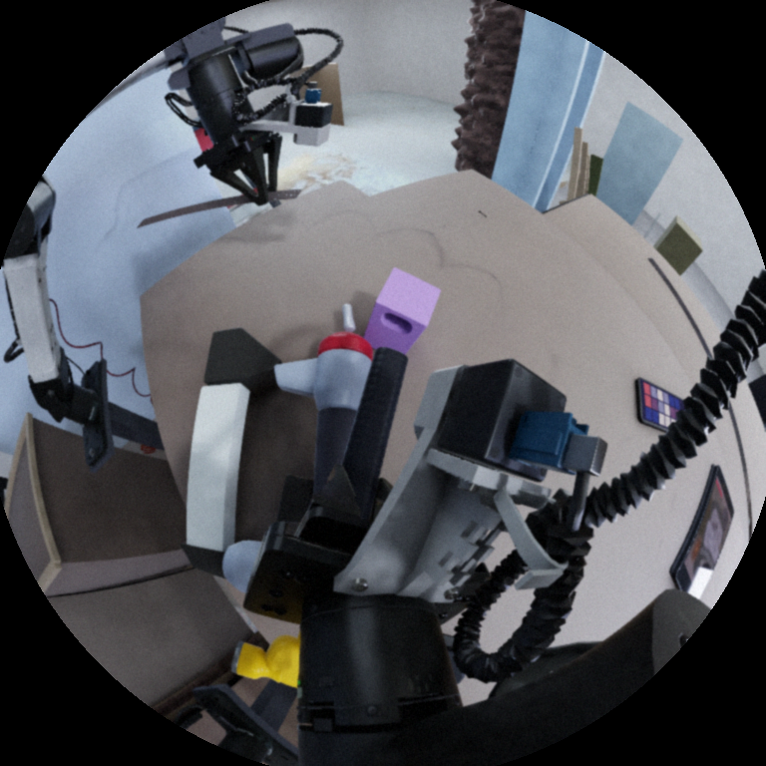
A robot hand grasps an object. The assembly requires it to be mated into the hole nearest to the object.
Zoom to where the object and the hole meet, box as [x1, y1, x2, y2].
[320, 250, 510, 440]
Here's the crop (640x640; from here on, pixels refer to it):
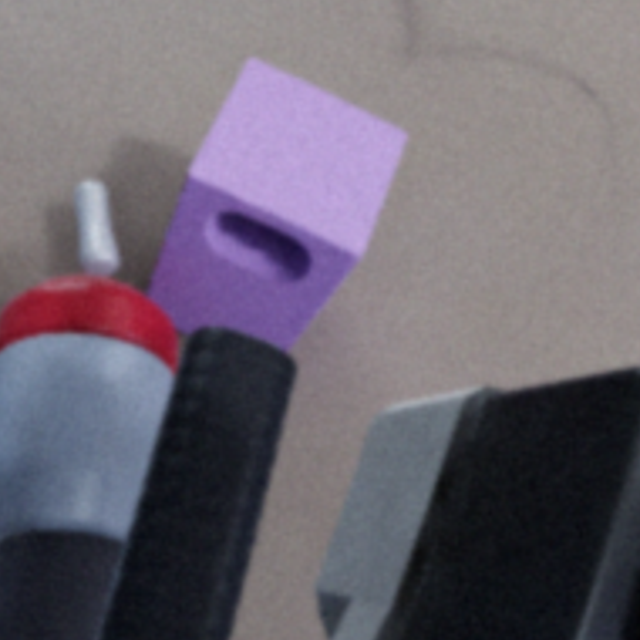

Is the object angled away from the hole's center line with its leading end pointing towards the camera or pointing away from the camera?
Away

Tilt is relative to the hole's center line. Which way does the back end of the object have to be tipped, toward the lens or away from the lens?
Away from the lens

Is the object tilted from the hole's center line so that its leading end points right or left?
Left

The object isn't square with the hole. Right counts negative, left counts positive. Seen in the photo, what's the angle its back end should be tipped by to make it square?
6°

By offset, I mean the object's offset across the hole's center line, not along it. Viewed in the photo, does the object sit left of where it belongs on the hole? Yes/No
No

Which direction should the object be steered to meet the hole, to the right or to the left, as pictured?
It should be steered to the left.

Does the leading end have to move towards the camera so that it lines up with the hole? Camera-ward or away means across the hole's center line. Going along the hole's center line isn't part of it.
No

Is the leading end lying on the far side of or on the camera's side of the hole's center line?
Camera's side

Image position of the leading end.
[240, 355]

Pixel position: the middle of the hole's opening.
[257, 248]

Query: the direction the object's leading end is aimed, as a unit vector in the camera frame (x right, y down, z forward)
[0.23, -0.84, 0.49]

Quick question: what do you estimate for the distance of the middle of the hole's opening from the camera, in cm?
26.0 cm

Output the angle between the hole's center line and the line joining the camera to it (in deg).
58°

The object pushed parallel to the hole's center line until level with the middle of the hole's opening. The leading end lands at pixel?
[289, 243]

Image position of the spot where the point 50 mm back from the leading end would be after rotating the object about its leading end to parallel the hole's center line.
[164, 533]
